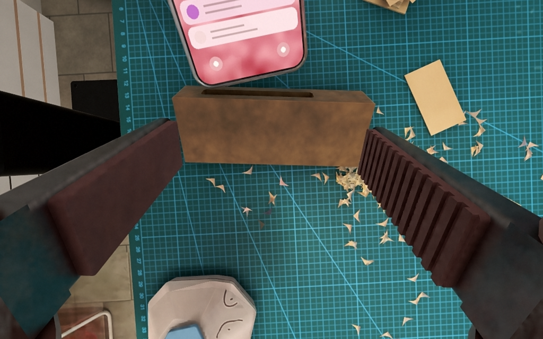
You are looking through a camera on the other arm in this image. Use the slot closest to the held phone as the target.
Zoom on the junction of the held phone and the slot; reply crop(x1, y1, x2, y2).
crop(120, 0, 360, 240)
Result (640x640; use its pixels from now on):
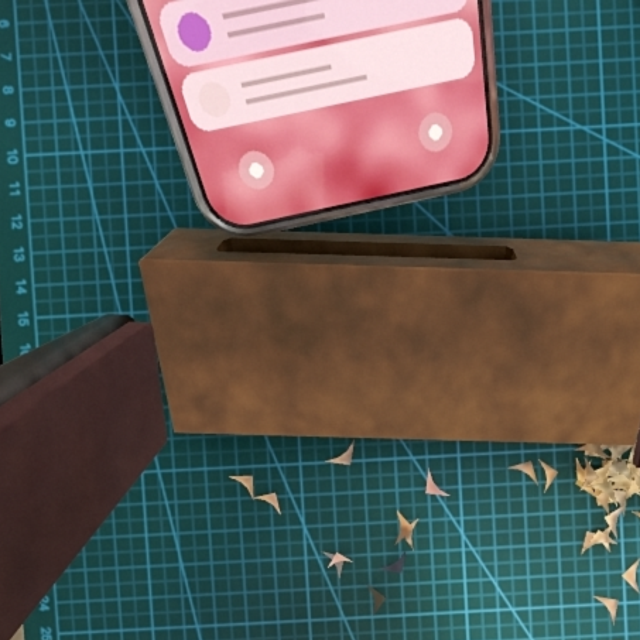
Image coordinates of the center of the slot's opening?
[367, 248]
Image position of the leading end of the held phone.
[356, 211]
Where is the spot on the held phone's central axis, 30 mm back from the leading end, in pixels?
[329, 74]
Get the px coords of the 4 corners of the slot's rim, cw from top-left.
[225, 237], [511, 246], [518, 260], [214, 251]
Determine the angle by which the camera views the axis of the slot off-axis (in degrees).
73°
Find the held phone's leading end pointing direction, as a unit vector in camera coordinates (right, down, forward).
[0.16, 0.80, 0.57]
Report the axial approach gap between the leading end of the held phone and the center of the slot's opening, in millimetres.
8.6 mm
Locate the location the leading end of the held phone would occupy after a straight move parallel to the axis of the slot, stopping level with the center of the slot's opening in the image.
[356, 245]
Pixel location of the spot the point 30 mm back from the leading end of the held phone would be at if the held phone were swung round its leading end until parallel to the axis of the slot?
[354, 72]
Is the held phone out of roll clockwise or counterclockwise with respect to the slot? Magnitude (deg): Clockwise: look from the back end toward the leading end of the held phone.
Counterclockwise, 10°
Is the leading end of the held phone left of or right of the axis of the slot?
Left
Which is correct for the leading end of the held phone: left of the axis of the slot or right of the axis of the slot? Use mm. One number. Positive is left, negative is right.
2.8
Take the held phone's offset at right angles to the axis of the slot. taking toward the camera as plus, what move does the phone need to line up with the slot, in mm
+2.6 mm
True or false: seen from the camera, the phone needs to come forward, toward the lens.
True
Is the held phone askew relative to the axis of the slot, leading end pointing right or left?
Right
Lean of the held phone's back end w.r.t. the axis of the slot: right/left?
Left
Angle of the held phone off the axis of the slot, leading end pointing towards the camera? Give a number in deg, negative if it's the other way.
0
